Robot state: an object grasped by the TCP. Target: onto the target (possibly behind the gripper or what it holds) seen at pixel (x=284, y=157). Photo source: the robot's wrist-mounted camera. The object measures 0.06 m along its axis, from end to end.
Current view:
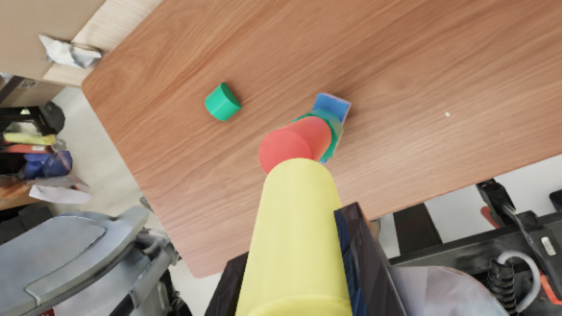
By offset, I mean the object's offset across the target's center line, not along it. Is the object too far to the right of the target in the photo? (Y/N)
Y

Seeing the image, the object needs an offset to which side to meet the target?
The left

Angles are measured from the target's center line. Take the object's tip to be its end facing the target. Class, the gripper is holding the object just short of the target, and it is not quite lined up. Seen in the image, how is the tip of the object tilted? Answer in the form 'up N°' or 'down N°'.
up 6°

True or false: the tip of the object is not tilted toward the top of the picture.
False

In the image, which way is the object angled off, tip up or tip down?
Tip up

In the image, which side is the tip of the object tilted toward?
Left

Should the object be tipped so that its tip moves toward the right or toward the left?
Its tip should move toward the right.

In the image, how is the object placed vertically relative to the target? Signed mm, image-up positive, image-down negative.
-6.9 mm
